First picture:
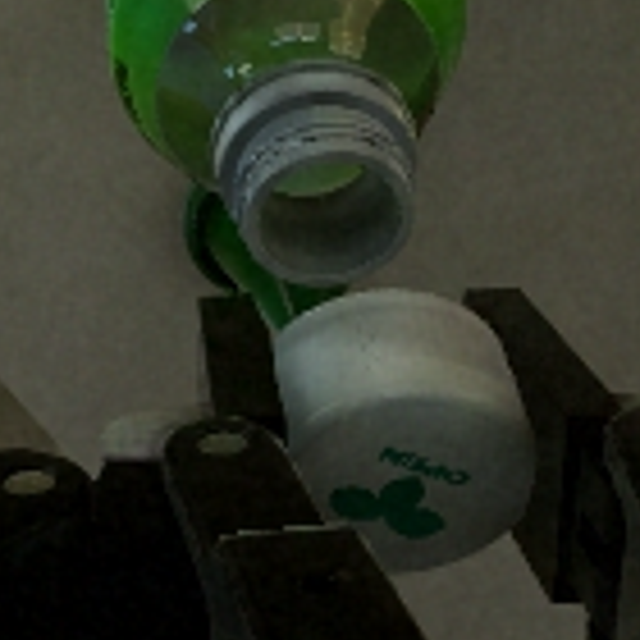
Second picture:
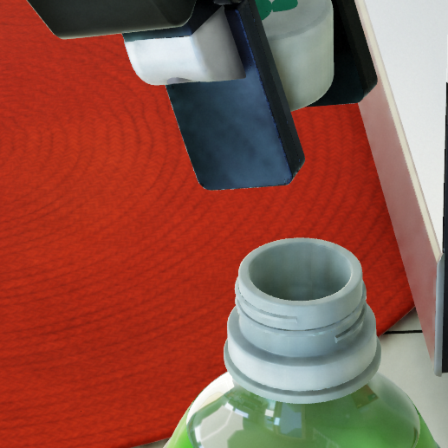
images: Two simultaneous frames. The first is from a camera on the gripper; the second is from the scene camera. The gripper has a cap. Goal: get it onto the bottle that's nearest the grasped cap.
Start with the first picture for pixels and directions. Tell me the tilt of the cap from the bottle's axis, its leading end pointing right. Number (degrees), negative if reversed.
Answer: 0

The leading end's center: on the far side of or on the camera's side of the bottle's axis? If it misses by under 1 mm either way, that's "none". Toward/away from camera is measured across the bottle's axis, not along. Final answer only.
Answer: Camera's side

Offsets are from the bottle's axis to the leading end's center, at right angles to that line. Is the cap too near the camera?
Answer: Yes
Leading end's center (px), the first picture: (376, 382)
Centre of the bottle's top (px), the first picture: (329, 222)
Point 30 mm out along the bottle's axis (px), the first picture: (361, 359)
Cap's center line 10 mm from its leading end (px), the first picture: (391, 443)
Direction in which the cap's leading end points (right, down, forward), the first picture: [0.02, -0.59, 0.81]
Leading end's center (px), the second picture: (257, 80)
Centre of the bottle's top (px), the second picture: (300, 270)
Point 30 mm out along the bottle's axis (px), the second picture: (299, 145)
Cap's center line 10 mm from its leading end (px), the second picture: (256, 35)
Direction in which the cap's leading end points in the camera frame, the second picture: [0.04, 0.84, 0.55]
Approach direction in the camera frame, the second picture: [0.04, 0.83, 0.55]
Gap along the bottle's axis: 43.2 mm
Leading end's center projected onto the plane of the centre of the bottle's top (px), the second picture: (260, 263)
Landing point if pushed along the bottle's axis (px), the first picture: (326, 174)

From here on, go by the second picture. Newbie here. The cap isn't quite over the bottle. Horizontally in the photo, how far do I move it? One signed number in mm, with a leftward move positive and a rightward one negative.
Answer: -8.2 mm

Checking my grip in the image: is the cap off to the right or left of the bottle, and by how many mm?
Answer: Left, 8.2 mm
